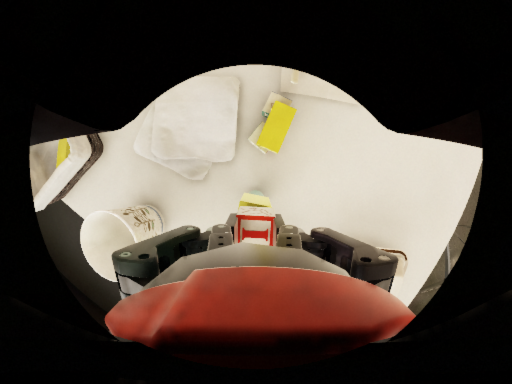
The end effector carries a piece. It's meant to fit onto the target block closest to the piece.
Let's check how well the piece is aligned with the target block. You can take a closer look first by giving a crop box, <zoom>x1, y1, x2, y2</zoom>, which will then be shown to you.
<zoom>200, 170, 300, 270</zoom>
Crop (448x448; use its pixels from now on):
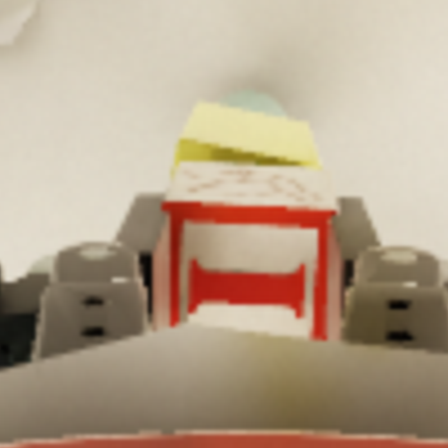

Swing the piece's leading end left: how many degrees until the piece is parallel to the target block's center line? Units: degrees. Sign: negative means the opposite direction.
1

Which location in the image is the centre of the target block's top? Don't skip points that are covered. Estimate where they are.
[236, 222]

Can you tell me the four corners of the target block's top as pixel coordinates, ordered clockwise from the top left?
[177, 136], [323, 165], [292, 304], [151, 276]

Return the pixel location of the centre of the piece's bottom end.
[251, 238]

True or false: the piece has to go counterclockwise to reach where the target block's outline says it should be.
False.

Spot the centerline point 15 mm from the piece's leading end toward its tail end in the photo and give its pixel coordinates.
[249, 261]

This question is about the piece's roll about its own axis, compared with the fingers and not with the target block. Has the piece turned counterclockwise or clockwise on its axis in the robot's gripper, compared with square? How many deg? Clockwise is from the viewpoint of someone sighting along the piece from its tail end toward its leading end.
2 degrees clockwise

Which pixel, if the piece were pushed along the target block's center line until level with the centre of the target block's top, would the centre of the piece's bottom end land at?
[251, 233]

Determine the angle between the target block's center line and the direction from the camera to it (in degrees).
14

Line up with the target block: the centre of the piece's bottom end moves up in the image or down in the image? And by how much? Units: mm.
2 mm up

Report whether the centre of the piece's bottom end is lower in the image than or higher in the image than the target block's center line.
Lower

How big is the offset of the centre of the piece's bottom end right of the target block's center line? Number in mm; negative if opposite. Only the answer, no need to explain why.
3

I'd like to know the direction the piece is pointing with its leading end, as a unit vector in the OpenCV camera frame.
[0.03, -0.16, 0.99]

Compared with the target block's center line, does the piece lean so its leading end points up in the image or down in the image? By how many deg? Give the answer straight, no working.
2 degrees up

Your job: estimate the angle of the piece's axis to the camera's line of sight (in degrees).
17

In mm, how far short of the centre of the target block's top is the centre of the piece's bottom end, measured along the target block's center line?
Hard to tell when looking along the axis: roughly 0 to 17 mm. A look from the side would settle it.

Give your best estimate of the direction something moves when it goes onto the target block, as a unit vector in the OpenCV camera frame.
[0.00, -0.13, 0.99]
